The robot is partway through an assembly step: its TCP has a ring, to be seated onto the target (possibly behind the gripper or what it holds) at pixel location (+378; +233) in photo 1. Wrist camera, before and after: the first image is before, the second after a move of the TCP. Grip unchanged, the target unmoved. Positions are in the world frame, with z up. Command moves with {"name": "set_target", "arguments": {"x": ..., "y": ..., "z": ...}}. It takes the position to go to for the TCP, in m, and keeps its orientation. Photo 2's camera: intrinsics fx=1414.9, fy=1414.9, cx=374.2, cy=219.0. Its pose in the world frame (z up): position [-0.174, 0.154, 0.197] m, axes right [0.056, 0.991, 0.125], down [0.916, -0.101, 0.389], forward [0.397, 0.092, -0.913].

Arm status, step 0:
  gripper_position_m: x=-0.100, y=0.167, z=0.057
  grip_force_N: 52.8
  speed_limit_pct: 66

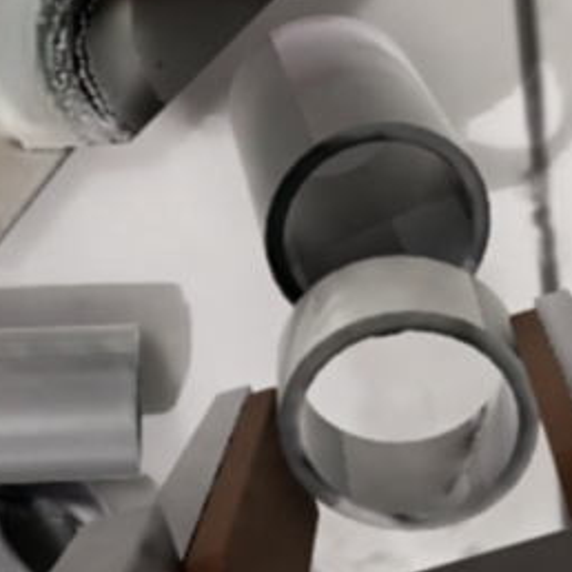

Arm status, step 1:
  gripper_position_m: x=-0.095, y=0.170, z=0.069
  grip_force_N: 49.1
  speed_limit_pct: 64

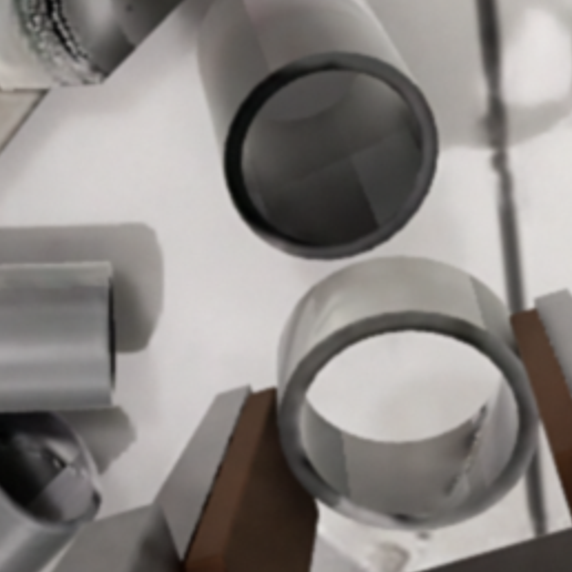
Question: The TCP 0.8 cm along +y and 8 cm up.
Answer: {"name": "set_target", "arguments": {"x": -0.095, "y": 0.178, "z": 0.149}}

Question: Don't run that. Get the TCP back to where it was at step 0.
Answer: {"name": "set_target", "arguments": {"x": -0.100, "y": 0.167, "z": 0.057}}
